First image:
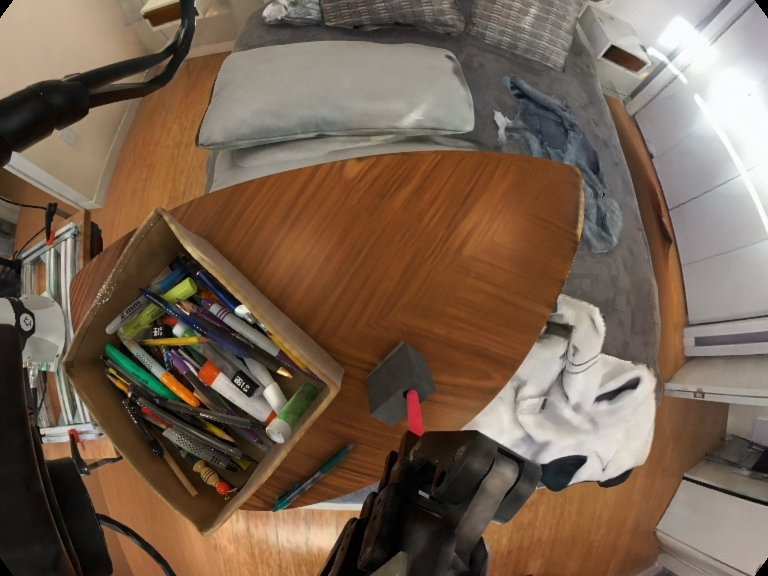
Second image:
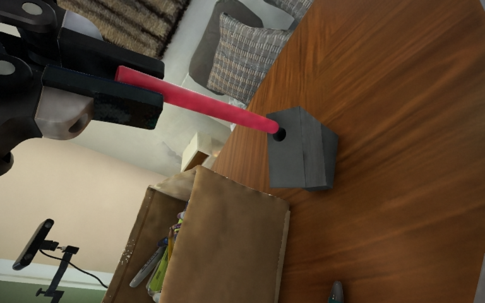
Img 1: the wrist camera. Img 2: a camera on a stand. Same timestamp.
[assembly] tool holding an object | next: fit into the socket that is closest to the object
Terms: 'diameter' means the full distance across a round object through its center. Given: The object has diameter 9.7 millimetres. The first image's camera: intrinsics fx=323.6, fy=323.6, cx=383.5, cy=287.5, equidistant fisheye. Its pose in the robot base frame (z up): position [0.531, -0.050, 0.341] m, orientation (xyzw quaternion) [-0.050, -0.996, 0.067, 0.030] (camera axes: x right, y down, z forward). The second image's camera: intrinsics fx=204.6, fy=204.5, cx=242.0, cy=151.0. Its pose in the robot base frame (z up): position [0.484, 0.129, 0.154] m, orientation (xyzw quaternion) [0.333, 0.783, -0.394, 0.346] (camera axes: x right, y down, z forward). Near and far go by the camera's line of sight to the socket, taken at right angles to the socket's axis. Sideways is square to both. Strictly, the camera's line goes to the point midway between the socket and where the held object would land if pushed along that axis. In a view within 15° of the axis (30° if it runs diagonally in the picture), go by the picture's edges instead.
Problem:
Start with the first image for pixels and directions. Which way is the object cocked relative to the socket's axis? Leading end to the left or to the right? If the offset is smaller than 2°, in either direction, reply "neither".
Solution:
right
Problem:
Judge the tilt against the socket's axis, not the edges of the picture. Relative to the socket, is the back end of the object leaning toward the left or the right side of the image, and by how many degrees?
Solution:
Toward the left side, 4.1 degrees
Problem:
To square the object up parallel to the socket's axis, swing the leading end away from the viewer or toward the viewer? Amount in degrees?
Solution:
toward, 12.3°
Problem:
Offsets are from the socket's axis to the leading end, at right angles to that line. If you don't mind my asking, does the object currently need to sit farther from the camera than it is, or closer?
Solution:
farther
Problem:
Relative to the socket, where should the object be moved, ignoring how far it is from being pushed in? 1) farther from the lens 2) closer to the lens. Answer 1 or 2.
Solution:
1
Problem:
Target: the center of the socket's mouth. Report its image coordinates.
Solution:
(408, 394)
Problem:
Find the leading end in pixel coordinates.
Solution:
(411, 393)
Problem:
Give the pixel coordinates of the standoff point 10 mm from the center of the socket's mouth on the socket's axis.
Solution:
(410, 402)
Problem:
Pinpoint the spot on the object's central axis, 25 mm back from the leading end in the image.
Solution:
(413, 408)
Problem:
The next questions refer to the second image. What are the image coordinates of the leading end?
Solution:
(275, 128)
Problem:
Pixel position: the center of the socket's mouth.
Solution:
(279, 134)
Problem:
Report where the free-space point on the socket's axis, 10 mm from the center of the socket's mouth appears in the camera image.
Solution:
(272, 131)
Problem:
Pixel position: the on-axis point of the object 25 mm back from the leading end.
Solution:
(249, 119)
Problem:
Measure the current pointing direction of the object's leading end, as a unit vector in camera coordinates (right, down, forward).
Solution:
[0.74, 0.14, 0.66]
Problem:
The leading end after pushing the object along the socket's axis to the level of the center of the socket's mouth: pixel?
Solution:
(277, 129)
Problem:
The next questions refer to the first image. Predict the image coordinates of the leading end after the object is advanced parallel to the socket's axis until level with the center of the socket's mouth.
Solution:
(411, 390)
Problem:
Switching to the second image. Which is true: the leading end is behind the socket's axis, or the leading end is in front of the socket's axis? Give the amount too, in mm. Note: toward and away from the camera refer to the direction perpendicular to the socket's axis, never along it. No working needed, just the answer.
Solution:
behind, 3.1 mm
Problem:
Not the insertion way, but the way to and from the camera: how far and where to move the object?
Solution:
3.1 mm closer to the camera
